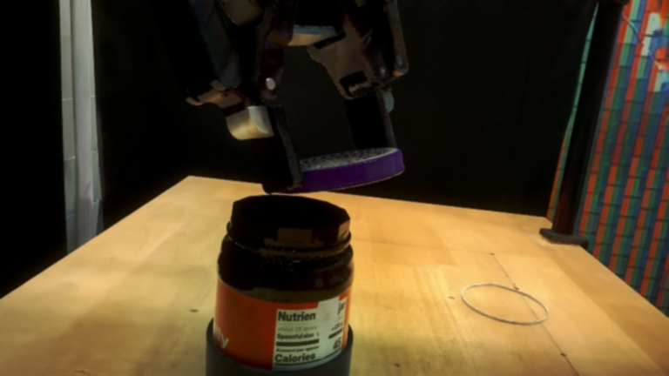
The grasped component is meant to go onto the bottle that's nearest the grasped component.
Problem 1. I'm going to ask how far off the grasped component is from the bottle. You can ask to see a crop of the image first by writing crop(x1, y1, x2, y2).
crop(160, 56, 480, 376)
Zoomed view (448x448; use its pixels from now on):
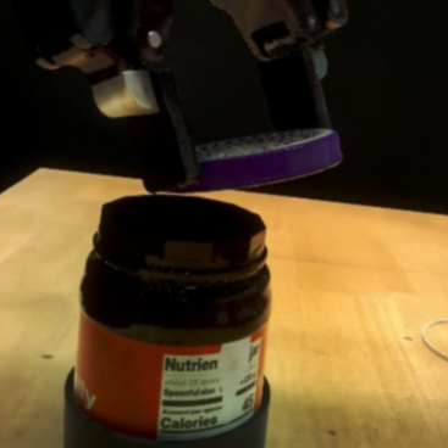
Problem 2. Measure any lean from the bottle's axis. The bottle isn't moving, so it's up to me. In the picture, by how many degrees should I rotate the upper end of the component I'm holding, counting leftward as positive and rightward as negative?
-15.2°
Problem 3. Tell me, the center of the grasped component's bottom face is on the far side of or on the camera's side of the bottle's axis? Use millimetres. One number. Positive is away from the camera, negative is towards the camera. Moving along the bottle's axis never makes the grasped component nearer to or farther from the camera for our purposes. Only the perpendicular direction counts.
-3.9
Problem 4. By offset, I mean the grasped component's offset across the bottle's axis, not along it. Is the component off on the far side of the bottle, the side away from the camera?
No
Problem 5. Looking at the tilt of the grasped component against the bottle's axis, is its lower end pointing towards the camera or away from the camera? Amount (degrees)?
4.9° towards
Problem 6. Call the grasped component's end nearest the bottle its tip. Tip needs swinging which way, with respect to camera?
Away from the camera.
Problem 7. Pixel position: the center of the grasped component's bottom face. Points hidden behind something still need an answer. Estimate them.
(248, 172)
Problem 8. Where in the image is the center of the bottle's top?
(183, 215)
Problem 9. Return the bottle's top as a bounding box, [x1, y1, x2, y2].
[100, 193, 266, 242]
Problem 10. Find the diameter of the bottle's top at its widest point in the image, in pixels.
167
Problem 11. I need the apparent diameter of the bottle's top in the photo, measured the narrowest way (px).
47
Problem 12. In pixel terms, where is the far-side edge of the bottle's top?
(188, 195)
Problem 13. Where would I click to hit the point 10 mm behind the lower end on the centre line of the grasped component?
(243, 144)
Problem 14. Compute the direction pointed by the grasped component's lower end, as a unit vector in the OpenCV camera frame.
[0.16, 0.98, 0.15]
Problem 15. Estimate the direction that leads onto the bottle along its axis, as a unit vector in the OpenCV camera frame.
[-0.11, 0.97, 0.23]
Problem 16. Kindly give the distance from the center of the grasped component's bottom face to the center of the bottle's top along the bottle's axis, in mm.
19.5
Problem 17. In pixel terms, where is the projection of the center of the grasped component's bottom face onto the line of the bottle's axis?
(188, 163)
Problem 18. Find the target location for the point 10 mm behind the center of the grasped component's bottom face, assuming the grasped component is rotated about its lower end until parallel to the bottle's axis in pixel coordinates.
(251, 144)
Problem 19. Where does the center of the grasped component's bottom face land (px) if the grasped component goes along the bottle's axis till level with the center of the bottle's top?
(242, 224)
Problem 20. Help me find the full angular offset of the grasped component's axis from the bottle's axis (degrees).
15.9
